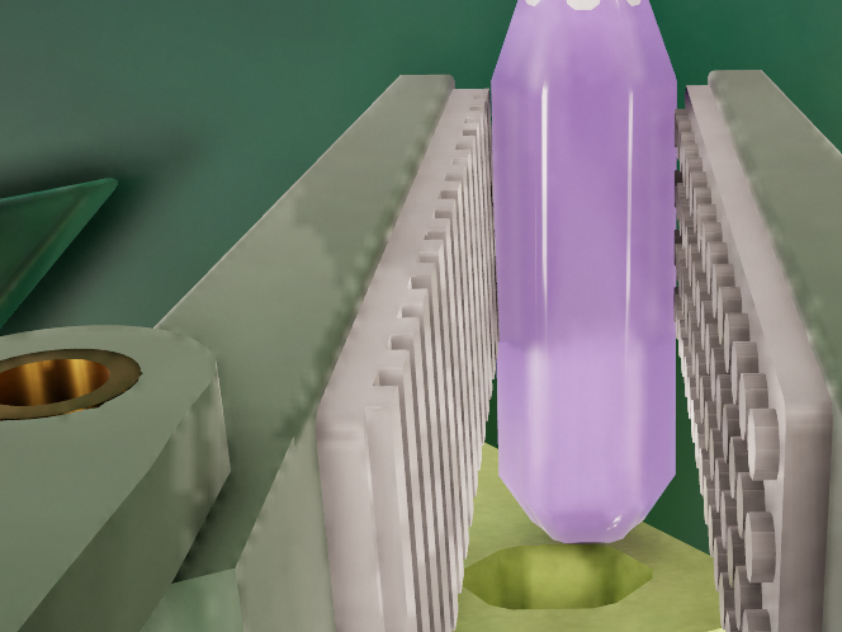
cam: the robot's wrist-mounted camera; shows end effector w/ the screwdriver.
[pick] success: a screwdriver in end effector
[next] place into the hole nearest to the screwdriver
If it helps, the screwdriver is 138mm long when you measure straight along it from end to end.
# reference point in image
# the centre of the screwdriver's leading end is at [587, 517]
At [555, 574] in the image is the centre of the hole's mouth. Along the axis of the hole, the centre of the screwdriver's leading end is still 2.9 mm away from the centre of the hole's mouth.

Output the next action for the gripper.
Swing the screwdriver's rear end 10.1° away from the viewer, pivoting on its leading end. Shift the screwdriver 3.1 mm to the left and 7.5 mm toward the viewer. Then push it straight in.
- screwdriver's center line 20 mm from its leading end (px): [586, 317]
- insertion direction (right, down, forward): [0.01, 0.97, 0.24]
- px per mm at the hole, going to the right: 11.2
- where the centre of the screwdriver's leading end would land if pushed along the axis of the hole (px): [588, 546]
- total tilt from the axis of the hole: 10.1°
